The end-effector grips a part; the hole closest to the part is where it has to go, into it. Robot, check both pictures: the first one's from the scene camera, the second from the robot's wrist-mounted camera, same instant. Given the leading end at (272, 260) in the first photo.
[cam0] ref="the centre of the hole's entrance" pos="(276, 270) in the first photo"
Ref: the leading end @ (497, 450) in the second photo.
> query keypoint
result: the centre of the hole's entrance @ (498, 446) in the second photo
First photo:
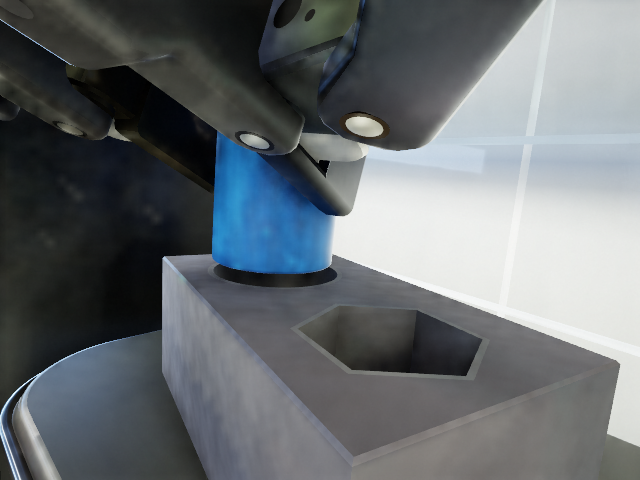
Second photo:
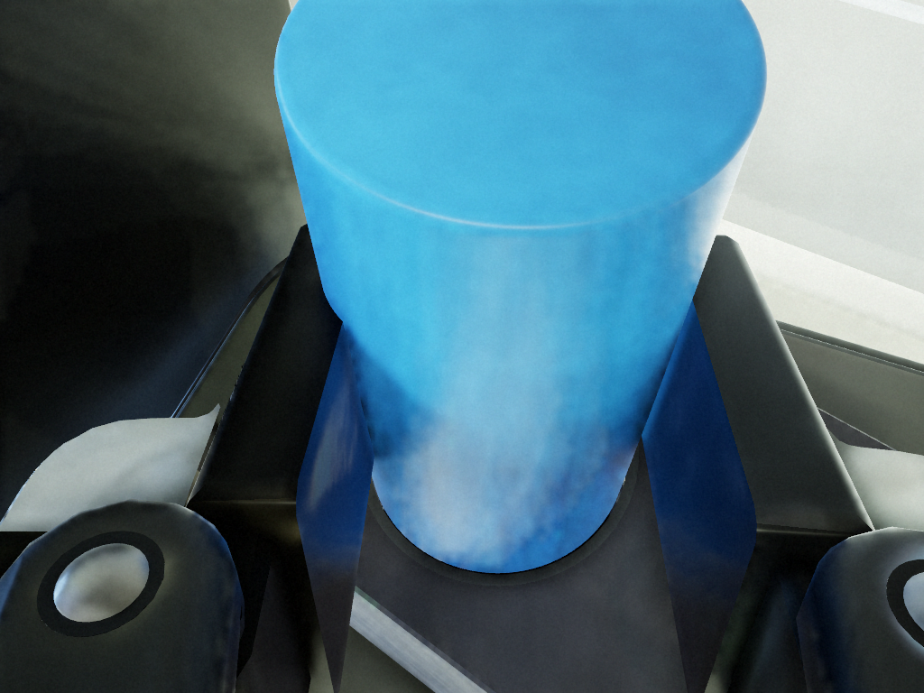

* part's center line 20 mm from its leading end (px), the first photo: (277, 185)
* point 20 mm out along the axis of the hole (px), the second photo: (501, 369)
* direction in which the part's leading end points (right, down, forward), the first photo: [-0.08, 0.98, 0.16]
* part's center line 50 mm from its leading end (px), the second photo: (513, 163)
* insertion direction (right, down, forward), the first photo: [-0.07, 0.98, 0.16]
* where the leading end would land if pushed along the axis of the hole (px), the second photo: (497, 460)
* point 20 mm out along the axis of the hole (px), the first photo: (280, 197)
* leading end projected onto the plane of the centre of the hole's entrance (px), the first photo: (272, 271)
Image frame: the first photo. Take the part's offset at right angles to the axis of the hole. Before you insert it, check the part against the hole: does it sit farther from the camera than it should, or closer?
Closer
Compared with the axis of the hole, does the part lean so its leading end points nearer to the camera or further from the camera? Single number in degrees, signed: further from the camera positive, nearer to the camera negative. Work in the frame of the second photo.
-1
